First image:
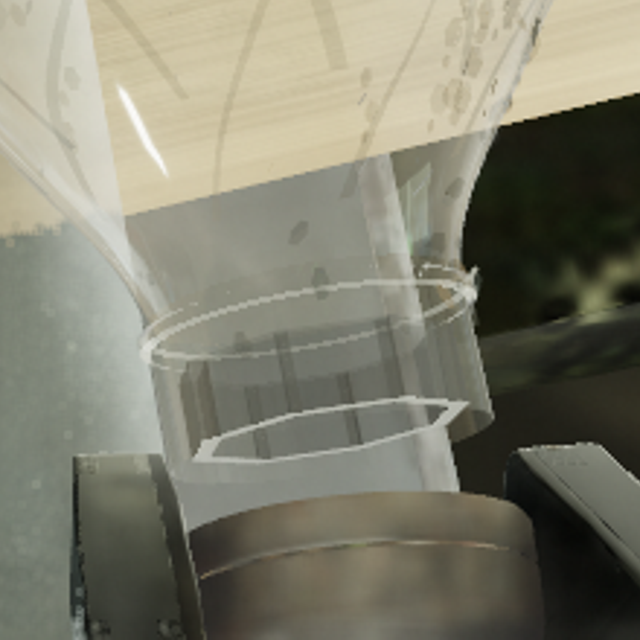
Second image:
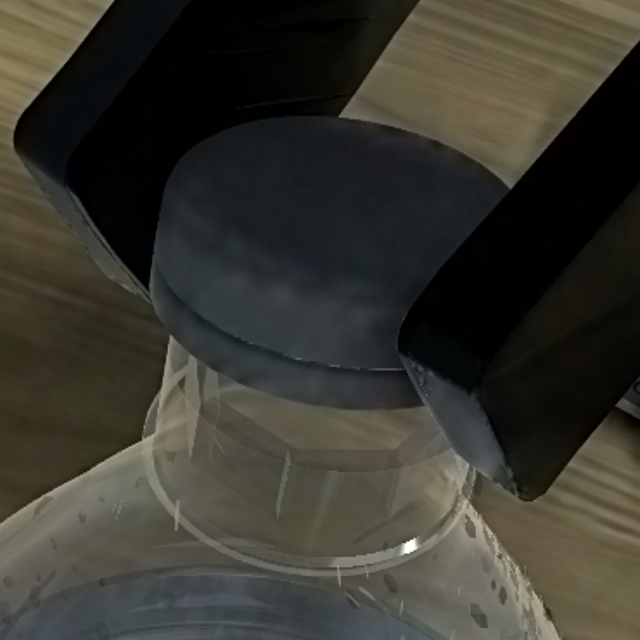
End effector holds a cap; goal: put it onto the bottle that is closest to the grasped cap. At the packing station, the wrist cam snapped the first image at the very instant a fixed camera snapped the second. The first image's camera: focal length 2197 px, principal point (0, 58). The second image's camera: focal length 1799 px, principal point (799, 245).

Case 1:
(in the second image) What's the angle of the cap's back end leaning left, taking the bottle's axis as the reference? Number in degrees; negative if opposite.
+2
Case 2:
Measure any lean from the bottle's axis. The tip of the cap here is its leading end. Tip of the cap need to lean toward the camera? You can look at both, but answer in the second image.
No
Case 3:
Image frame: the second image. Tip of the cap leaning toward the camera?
Yes
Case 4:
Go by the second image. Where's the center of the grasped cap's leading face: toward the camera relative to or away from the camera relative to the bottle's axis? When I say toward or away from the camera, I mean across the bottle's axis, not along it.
toward
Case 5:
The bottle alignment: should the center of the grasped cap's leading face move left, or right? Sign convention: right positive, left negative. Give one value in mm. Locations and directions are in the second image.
+0.6
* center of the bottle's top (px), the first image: (328, 432)
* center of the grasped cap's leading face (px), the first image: (348, 535)
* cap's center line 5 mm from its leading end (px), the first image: (357, 604)
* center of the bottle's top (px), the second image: (332, 370)
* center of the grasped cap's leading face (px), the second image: (338, 306)
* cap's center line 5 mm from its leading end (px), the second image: (349, 248)
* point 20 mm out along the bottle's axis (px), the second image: (381, 160)
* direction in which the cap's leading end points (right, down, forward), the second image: [-0.27, 0.85, 0.46]
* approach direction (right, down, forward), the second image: [-0.32, 0.77, 0.55]
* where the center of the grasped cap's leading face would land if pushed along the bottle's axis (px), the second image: (321, 381)
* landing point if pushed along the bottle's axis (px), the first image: (328, 435)
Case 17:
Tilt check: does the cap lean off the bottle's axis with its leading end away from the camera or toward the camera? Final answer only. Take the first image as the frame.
away
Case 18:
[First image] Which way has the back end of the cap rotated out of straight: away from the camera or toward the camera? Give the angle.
Toward the camera, 6°
